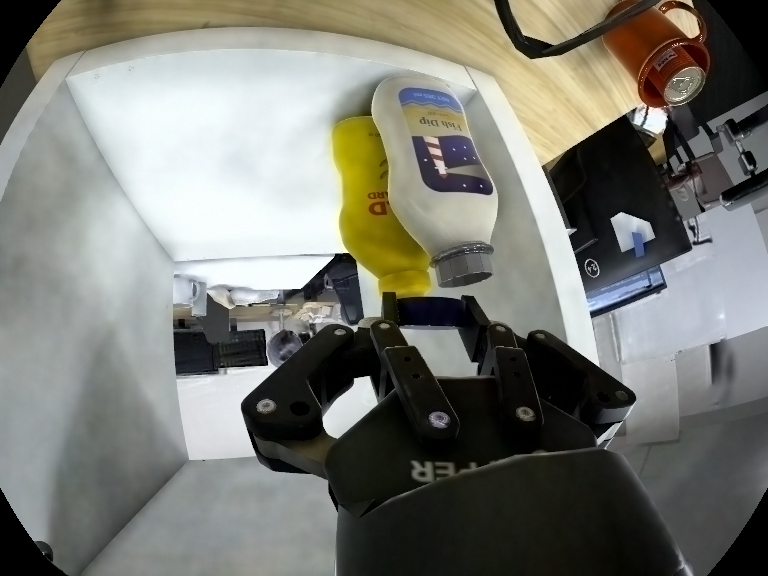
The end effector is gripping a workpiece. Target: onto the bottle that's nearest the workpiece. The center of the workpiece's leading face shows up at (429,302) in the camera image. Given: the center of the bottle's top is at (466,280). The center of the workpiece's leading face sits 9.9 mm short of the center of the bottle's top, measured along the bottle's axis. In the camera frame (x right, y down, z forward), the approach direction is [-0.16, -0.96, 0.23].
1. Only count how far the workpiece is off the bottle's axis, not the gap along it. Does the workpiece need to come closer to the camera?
No.

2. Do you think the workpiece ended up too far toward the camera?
Yes

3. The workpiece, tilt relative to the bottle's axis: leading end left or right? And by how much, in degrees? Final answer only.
11.5° right

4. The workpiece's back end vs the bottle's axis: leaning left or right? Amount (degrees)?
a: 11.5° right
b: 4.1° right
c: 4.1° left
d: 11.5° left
d

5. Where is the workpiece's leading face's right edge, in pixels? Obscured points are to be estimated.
(465,302)

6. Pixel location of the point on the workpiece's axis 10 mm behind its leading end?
(428,320)

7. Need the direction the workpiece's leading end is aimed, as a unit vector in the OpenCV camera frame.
[0.04, -0.98, 0.19]

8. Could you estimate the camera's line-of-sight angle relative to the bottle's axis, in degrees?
78.3

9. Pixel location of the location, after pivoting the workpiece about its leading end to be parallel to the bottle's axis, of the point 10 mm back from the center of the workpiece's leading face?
(432,320)

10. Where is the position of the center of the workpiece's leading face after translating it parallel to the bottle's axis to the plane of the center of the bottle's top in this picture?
(425,285)
